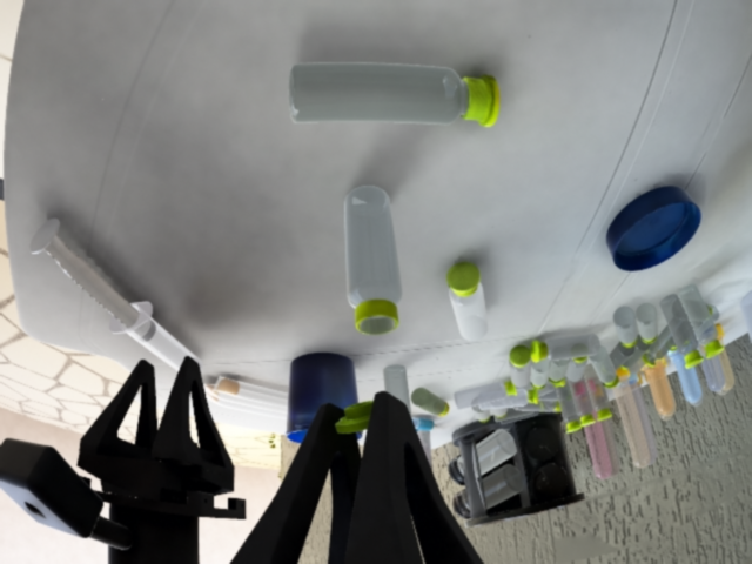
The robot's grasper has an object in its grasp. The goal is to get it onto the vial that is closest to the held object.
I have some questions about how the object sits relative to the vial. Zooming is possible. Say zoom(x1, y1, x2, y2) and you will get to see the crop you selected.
zoom(250, 290, 450, 490)
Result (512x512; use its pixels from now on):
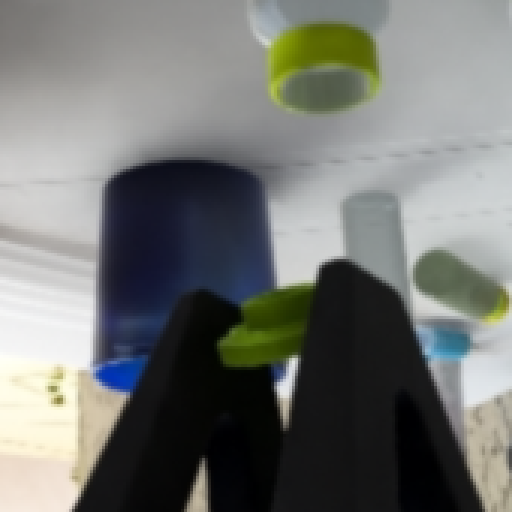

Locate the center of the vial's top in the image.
(325, 90)

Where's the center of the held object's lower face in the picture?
(279, 293)

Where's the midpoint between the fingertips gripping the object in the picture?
(288, 288)

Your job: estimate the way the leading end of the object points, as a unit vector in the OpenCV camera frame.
[-0.27, -0.95, 0.17]

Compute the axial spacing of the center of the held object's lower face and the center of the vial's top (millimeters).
25 mm

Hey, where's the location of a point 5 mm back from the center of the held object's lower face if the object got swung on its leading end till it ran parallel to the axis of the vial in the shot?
(281, 333)

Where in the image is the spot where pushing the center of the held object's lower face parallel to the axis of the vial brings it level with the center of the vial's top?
(267, 107)

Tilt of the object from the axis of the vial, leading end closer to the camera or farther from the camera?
closer

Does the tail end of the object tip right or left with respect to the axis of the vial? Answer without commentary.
right

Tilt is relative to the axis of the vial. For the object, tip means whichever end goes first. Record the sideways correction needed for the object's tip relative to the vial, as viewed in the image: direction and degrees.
Right, 11°

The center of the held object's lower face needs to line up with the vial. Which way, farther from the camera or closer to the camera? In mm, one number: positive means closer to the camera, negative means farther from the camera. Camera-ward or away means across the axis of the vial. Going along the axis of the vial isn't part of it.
4

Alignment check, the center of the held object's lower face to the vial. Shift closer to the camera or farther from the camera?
closer

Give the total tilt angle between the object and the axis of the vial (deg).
26°
